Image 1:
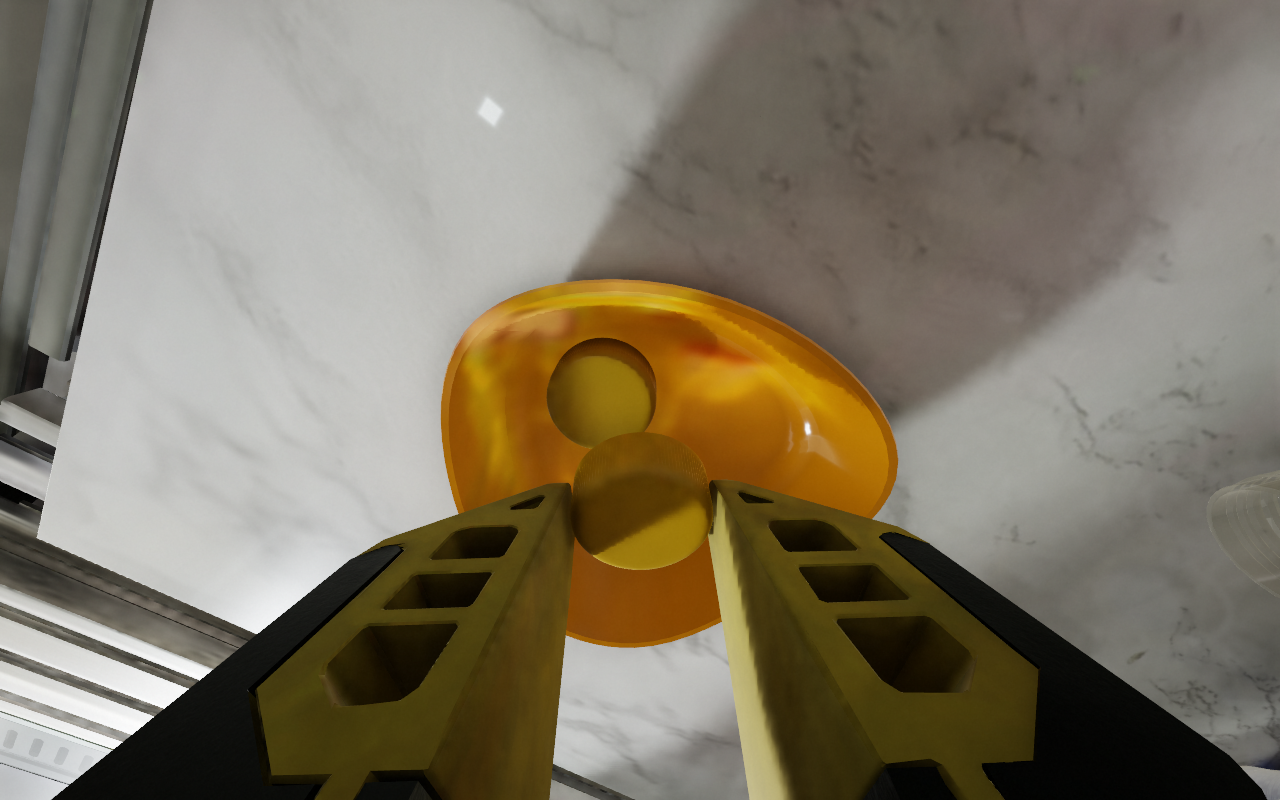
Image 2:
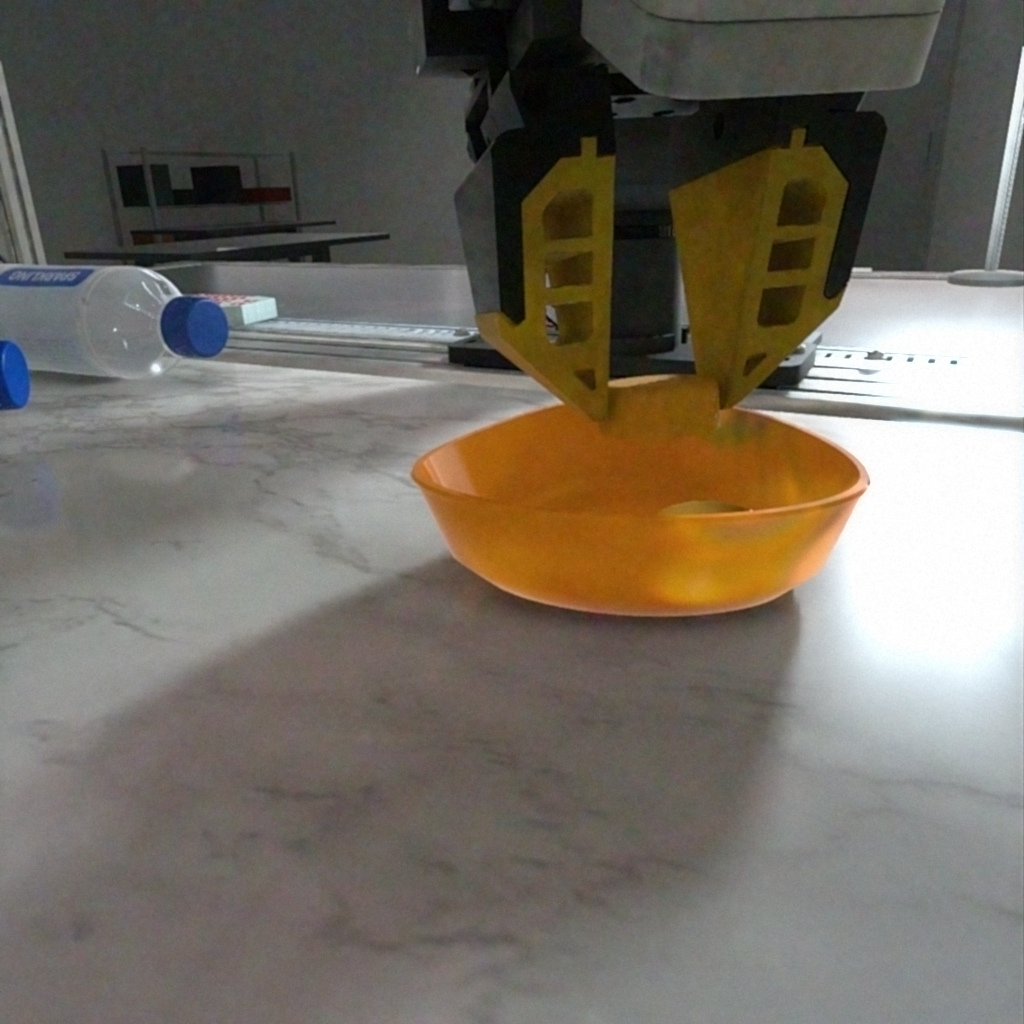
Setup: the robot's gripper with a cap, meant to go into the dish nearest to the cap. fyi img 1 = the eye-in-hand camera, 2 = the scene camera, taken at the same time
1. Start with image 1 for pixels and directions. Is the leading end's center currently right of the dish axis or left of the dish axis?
left
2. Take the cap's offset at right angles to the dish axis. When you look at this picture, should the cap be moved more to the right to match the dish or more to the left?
right
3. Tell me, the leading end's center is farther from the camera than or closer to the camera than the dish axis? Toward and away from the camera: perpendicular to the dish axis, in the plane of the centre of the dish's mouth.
closer
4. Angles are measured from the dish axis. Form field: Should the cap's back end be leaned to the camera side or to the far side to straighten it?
The back end should be leaned 8° to the camera side.
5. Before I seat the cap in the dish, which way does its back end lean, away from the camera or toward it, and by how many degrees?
Away from the camera, by 8 degrees.
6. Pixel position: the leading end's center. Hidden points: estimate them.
(640, 485)
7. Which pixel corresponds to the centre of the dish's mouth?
(658, 491)
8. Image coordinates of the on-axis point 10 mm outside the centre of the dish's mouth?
(659, 517)
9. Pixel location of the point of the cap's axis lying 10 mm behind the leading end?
(641, 518)
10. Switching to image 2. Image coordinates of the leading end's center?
(658, 429)
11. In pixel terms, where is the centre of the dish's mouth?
(633, 448)
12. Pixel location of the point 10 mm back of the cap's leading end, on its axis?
(656, 389)
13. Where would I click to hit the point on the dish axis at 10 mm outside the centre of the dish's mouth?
(634, 411)
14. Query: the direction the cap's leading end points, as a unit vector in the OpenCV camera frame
[0.08, 0.97, 0.24]
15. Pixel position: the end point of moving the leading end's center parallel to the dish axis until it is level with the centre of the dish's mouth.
(657, 454)
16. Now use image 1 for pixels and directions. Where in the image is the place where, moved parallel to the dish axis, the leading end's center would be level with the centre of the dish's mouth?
(640, 470)
